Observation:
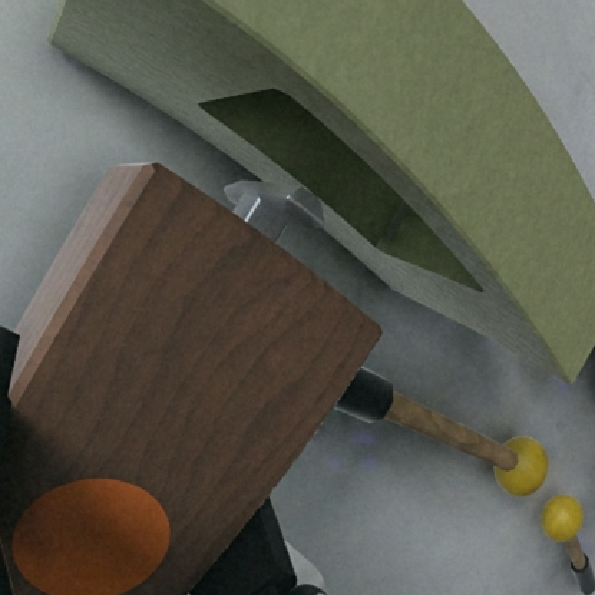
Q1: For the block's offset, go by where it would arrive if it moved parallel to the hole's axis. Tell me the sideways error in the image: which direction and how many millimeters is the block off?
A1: Left, 10 mm

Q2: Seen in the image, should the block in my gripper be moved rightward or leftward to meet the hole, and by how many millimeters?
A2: Rightward, 10 mm

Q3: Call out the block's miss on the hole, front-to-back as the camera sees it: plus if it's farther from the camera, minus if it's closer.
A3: +3 mm

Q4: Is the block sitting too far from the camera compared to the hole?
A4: Yes

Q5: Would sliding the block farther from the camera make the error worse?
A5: Yes
